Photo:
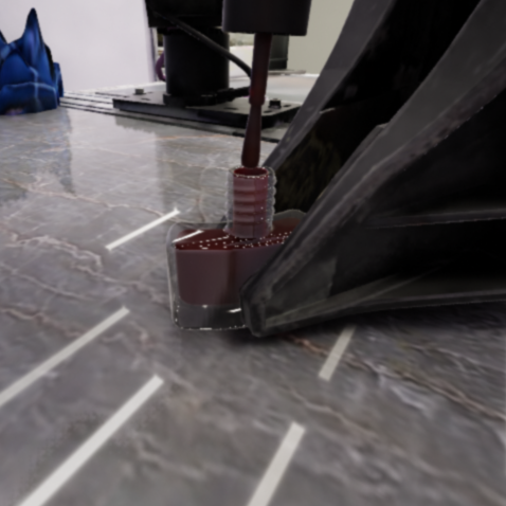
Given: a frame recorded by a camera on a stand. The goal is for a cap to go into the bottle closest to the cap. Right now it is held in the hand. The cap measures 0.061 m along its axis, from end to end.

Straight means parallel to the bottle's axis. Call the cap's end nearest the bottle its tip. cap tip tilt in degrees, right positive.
-3

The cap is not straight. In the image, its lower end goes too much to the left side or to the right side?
left

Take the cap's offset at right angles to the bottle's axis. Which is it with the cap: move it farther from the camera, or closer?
Move it farther from the camera, 5 mm.

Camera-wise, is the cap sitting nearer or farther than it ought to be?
nearer

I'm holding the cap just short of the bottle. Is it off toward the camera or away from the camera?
It's off toward the camera.
